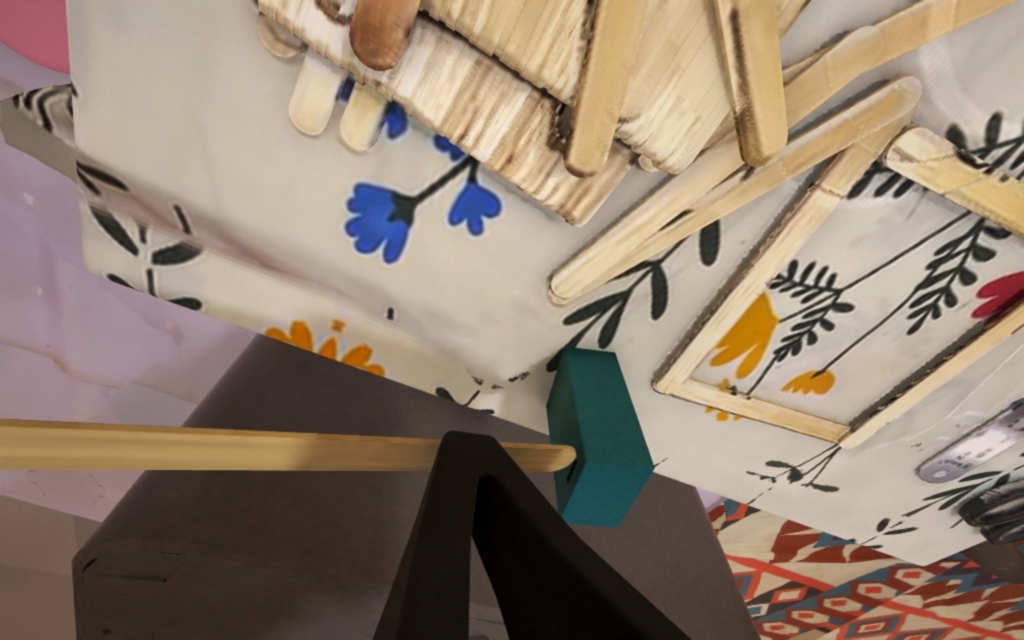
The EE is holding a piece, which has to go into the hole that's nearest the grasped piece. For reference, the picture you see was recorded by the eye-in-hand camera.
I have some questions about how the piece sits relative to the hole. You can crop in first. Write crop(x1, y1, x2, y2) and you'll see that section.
crop(480, 380, 630, 530)
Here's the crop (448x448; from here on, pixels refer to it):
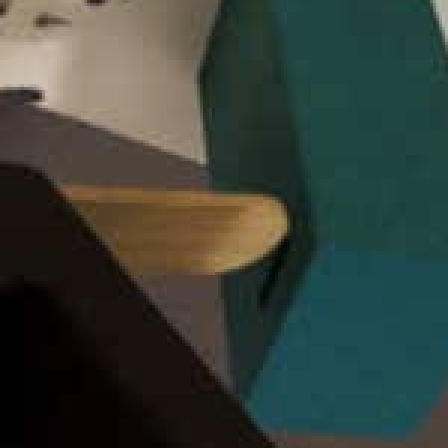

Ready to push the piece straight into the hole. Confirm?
Not yet. Swing the piece's rear end 3 degrees toward the top of the picture and 25 degrees away from the viewer, pivoting on its leading end. Shift the piece 4 mm toward the bottom of the picture and 7 mm away from the viewer. Then push it straight in.
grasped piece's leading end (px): (276, 236)
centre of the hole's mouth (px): (274, 271)
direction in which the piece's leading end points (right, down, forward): [0.84, 0.19, 0.51]
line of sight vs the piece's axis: 49 degrees
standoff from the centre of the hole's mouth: 2 mm
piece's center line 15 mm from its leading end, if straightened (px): (139, 224)
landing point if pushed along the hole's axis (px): (293, 237)
